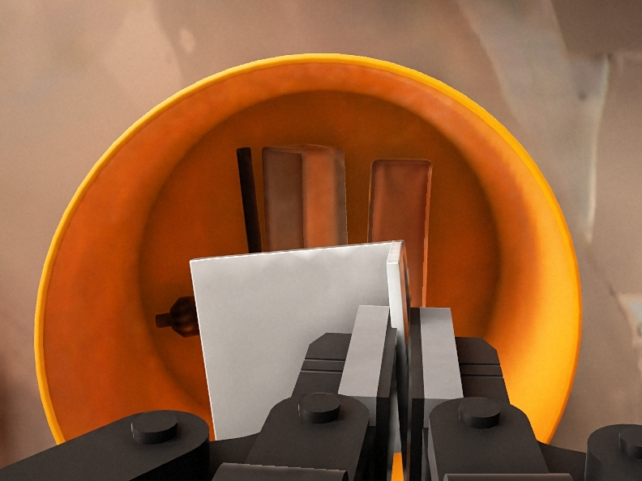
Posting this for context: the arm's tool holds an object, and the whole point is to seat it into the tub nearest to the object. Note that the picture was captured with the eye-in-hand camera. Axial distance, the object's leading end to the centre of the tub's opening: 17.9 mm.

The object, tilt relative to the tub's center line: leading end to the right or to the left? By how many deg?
Right, 5°

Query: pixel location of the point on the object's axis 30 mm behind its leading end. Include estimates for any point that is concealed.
[286, 390]

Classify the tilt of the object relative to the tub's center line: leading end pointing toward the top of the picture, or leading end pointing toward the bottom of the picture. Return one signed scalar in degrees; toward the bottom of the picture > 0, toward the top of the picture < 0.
3

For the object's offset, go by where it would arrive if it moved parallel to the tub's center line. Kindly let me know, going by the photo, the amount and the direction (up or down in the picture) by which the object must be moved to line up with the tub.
Up, 1 mm

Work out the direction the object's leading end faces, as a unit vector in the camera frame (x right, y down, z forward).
[0.01, 0.00, 1.00]

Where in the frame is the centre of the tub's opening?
[317, 327]

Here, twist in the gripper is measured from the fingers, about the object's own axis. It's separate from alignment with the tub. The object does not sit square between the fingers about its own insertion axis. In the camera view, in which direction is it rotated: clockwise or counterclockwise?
Counterclockwise

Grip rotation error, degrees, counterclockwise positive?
+9°

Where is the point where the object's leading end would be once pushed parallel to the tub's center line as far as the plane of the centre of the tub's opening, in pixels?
[314, 332]
